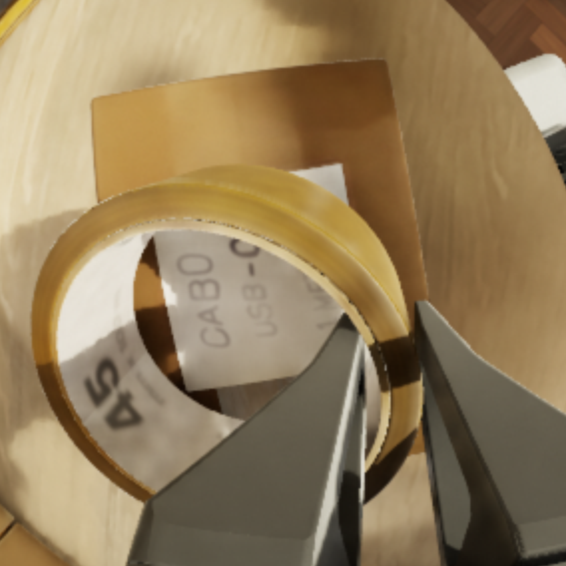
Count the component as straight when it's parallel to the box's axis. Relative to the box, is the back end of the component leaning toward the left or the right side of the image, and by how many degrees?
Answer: Toward the left side, 7 degrees
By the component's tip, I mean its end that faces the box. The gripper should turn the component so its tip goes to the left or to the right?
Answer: So the tip goes to the left.
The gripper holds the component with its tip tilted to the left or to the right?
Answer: The tip is tilted to the right.
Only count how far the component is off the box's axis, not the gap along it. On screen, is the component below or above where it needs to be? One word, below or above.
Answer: below
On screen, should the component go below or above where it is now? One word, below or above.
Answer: above
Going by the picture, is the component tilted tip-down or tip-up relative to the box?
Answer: tip-up
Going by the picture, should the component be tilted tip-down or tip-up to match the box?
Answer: tip-down
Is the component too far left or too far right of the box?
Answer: left
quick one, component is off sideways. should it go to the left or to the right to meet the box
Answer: to the right
